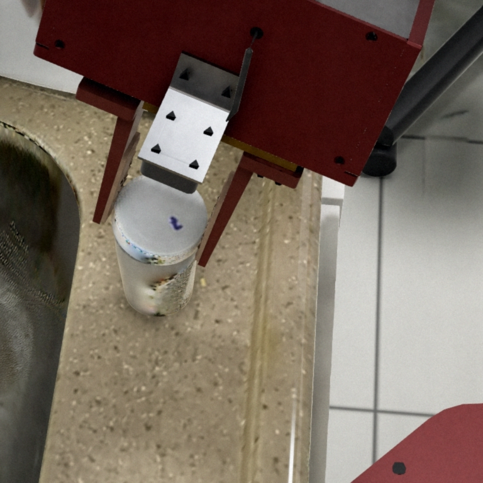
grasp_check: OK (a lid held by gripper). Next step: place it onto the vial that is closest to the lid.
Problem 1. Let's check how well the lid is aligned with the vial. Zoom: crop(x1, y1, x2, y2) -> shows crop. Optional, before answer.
crop(110, 150, 250, 290)
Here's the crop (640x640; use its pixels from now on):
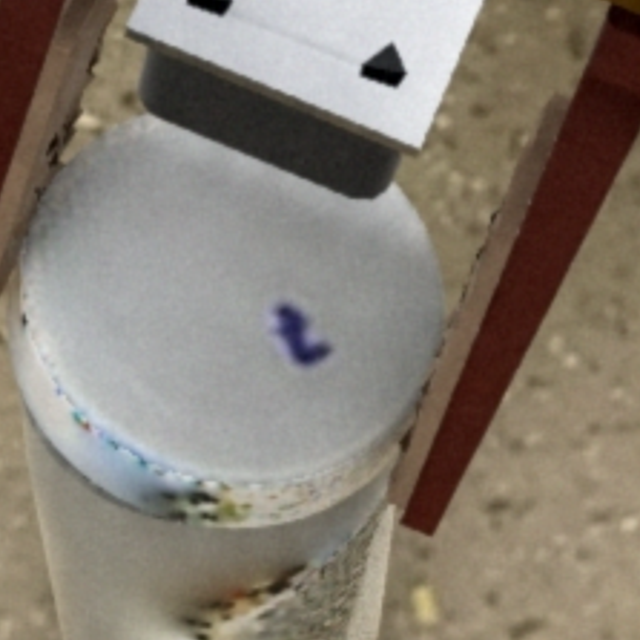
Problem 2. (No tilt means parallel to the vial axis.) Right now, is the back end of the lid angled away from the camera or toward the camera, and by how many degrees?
Toward the camera, 8.4 degrees
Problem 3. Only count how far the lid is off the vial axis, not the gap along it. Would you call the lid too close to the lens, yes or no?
Yes
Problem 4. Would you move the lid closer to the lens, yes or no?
No
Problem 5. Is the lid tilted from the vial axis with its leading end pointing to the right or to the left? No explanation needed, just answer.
left
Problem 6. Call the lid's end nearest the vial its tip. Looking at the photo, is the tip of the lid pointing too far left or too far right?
It's pointing too far left.
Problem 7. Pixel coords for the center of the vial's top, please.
(212, 360)
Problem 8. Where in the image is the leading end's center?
(219, 334)
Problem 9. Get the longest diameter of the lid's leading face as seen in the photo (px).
429
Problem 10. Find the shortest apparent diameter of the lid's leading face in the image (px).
377
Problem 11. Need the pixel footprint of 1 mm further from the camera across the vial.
8.2
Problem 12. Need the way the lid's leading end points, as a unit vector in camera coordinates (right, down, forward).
[-0.20, 0.43, 0.88]
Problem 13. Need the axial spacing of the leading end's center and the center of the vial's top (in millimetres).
5
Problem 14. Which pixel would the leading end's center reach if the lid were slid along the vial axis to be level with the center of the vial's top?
(220, 365)
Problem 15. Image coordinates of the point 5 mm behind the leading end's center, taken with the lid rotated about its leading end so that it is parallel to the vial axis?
(218, 305)
